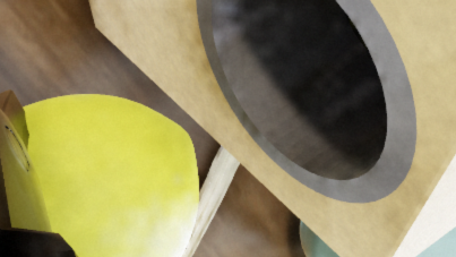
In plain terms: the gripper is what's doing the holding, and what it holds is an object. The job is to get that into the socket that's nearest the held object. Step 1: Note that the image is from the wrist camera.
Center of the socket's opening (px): (286, 75)
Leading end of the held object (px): (188, 136)
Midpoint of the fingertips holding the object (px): (31, 230)
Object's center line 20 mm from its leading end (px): (108, 187)
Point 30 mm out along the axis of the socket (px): (163, 156)
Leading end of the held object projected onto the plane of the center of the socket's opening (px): (266, 85)
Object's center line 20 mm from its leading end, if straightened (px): (108, 187)
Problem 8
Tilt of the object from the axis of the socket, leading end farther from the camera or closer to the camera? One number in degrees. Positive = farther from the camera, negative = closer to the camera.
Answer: -1
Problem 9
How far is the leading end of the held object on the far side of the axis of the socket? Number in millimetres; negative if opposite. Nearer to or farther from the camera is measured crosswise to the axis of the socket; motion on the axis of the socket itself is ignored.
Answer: +8.3
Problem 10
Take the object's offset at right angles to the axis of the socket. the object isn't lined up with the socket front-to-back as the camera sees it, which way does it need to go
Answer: forward, toward the camera
